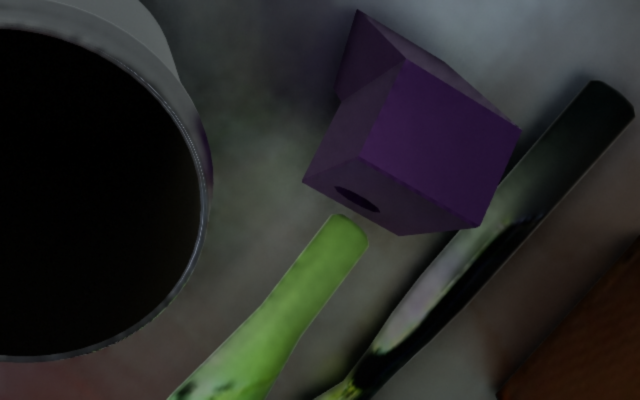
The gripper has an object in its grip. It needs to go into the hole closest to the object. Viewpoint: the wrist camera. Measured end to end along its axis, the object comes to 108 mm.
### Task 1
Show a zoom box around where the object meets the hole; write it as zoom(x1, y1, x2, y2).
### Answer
zoom(190, 140, 450, 400)
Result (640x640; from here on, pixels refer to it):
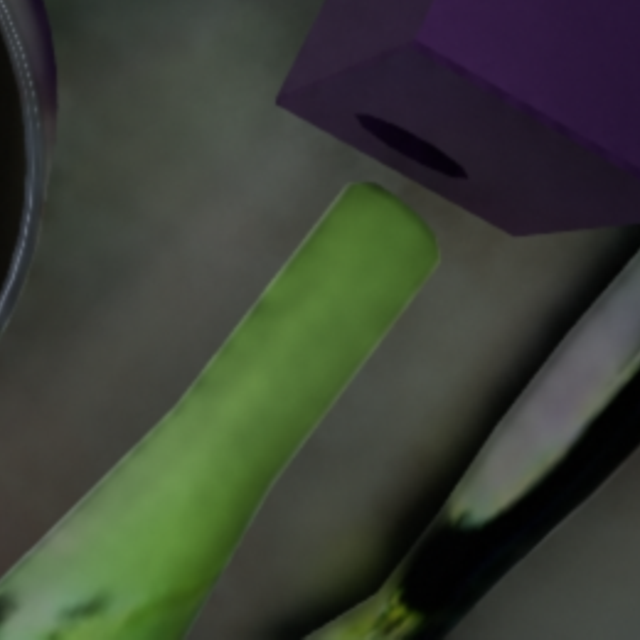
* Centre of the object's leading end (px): (407, 206)
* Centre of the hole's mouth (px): (412, 146)
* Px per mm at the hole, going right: 11.0
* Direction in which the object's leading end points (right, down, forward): [0.60, -0.77, 0.21]
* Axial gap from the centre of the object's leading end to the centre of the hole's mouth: 3.8 mm
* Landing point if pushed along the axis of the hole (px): (424, 170)
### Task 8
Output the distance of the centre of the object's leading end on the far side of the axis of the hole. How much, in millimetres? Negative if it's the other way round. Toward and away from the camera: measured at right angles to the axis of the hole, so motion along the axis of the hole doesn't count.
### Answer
6.5
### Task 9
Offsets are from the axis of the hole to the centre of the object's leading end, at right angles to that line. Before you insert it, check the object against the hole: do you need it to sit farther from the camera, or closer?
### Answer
Closer
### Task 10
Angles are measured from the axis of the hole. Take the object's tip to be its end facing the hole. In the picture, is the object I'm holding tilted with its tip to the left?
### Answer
No
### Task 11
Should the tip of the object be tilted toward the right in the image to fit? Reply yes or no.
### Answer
no
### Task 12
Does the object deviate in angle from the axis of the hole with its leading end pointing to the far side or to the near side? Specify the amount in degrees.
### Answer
Far side, 1.0°
